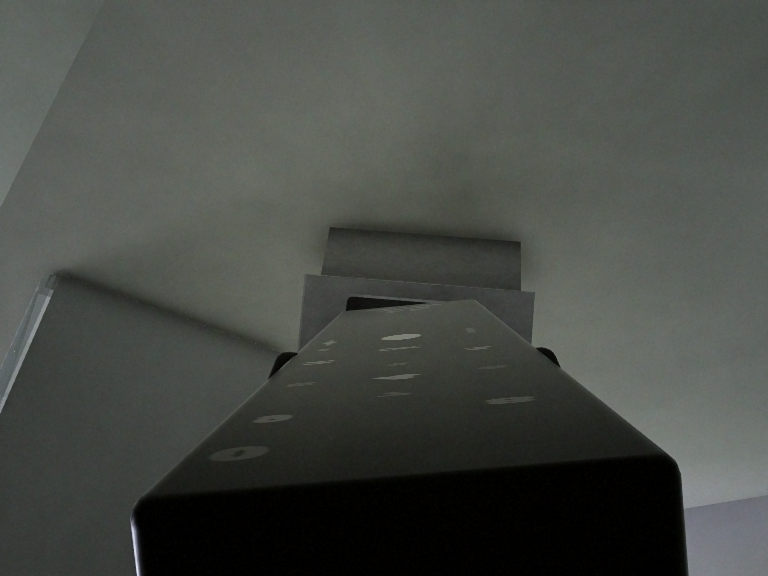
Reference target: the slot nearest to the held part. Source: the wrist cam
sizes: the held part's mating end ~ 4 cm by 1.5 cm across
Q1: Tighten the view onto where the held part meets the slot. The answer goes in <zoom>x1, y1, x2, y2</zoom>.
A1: <zoom>240, 120, 630, 510</zoom>
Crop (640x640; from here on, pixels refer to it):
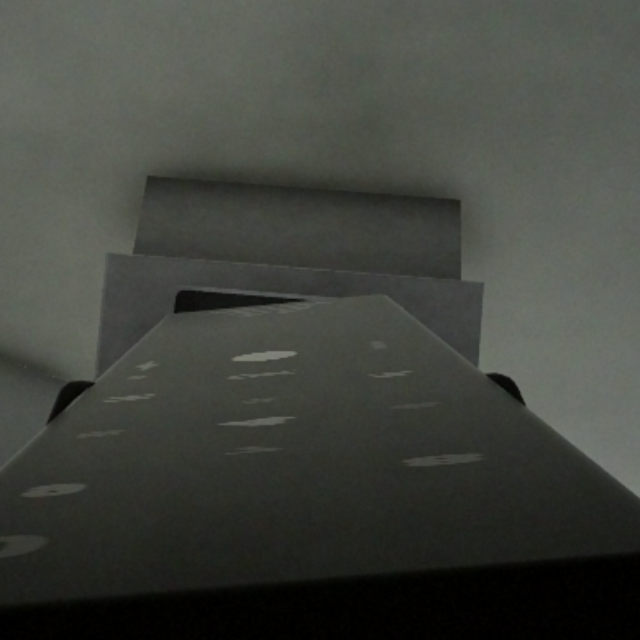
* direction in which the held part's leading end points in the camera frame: [0.04, -0.06, 1.00]
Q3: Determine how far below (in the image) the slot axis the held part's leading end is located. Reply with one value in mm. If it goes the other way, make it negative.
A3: 0
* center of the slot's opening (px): [281, 344]
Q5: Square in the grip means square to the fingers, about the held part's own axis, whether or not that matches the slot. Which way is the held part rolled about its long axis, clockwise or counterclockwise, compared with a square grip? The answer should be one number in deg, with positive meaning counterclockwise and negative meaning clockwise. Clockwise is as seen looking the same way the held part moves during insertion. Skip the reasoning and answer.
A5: 5
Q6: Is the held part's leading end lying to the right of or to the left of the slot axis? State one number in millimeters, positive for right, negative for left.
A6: 0
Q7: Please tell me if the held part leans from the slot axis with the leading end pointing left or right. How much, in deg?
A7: left, 1°
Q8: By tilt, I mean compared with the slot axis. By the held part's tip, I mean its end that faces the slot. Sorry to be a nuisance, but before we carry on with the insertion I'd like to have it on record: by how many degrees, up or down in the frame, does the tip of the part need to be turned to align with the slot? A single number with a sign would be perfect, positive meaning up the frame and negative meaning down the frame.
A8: -8°
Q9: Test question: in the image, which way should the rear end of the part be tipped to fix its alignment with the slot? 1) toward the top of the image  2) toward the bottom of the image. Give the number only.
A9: 1
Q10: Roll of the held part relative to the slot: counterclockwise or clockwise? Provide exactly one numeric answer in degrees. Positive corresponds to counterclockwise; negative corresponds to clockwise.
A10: 10
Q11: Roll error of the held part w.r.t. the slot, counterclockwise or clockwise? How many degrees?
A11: counterclockwise, 10°
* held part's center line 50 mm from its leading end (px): [279, 390]
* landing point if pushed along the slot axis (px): [280, 346]
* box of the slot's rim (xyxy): [158, 284, 404, 406]
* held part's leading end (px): [279, 345]
